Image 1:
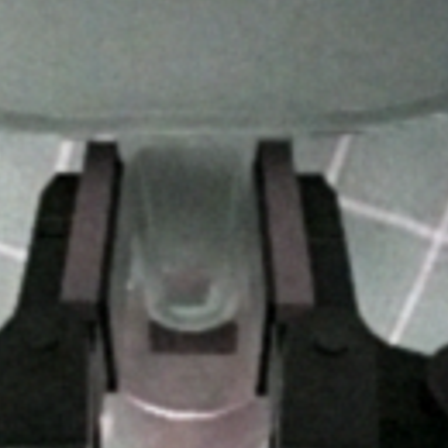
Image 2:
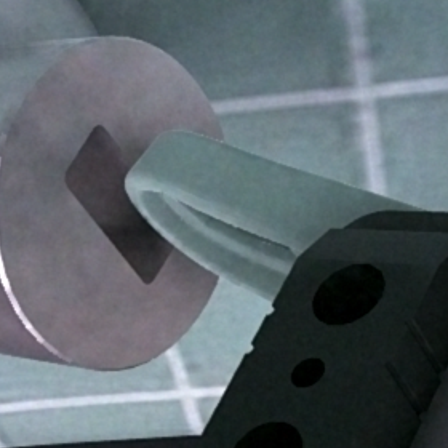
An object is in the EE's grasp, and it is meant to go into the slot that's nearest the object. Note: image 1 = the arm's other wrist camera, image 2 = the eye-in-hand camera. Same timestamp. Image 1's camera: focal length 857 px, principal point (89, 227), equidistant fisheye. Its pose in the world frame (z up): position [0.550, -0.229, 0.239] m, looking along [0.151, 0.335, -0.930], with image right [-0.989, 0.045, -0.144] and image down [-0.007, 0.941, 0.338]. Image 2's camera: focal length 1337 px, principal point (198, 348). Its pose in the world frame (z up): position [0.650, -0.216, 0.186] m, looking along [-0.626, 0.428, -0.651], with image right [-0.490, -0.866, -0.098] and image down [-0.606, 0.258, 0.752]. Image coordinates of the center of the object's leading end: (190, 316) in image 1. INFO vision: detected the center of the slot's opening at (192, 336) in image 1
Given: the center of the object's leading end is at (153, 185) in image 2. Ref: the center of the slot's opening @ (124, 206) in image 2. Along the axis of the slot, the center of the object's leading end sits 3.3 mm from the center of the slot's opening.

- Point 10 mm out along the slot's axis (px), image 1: (191, 310)
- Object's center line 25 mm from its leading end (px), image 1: (189, 269)
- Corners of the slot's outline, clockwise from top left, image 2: (99, 120), (183, 233), (148, 288), (59, 177)
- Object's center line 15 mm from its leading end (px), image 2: (222, 212)
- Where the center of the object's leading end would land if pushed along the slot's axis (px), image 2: (135, 184)
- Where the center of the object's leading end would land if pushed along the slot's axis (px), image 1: (191, 325)
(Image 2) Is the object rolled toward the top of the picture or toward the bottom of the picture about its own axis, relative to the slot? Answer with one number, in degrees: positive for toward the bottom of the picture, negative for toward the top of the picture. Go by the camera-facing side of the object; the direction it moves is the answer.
1
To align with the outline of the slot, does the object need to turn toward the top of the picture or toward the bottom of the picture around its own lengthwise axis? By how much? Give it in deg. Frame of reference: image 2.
1 deg up
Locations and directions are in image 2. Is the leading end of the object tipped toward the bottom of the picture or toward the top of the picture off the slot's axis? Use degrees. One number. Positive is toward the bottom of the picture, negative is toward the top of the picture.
-12
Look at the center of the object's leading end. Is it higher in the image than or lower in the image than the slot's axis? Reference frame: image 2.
Higher
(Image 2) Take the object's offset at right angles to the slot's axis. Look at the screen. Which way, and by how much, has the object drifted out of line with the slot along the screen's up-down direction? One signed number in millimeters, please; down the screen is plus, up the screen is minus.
-3.0 mm
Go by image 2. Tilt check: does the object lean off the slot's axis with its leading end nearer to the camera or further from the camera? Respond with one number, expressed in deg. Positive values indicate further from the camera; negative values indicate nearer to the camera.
9
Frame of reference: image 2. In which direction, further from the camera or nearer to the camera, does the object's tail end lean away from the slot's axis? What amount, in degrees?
9 deg nearer
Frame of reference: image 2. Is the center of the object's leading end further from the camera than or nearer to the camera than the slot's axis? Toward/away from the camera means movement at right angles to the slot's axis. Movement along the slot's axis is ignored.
Further
